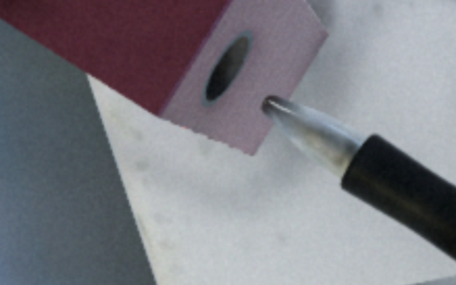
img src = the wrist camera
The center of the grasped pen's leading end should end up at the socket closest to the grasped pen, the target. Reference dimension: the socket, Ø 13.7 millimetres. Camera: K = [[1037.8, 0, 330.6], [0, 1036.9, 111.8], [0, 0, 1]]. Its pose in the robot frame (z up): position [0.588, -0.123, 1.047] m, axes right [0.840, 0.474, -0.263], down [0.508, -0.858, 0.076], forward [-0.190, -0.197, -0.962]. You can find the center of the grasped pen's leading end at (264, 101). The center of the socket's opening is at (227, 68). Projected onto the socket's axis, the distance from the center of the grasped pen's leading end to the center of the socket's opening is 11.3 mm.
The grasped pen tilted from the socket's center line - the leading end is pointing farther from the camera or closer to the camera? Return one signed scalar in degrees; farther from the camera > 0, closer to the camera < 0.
0
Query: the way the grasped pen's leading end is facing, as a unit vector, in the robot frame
[-1.00, 0.01, 0.00]
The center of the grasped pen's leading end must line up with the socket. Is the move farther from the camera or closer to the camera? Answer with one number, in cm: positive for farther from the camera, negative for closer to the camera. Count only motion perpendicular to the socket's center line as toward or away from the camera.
0.80
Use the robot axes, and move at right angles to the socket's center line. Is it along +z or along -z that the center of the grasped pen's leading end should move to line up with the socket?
-z
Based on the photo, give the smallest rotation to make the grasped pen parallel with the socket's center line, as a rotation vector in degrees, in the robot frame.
[0, 0, 1]
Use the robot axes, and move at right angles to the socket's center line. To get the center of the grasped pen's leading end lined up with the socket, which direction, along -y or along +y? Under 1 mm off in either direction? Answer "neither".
neither
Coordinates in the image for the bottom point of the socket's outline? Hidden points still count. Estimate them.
(208, 100)
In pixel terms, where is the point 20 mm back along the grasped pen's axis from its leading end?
(361, 162)
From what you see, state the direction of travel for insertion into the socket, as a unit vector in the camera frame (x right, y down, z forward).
[-0.84, -0.51, 0.19]
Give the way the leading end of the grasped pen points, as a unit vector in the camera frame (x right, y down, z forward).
[-0.84, -0.52, 0.18]
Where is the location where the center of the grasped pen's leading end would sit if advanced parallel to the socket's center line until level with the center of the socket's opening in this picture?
(211, 69)
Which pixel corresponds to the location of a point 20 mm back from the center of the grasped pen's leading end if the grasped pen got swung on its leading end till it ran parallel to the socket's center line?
(362, 161)
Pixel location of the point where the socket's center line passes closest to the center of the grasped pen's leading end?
(278, 100)
